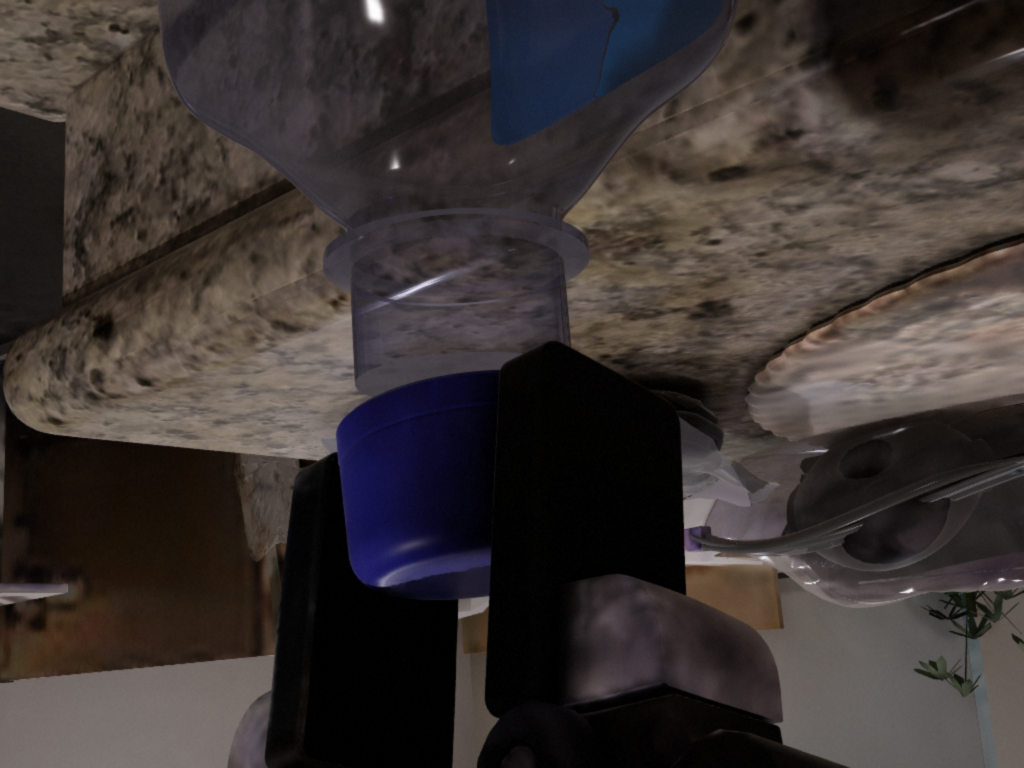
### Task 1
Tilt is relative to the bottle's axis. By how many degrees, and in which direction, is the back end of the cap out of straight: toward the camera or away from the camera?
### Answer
8.2°, toward the camera
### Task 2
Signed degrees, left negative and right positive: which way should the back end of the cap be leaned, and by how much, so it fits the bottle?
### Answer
-3.6°
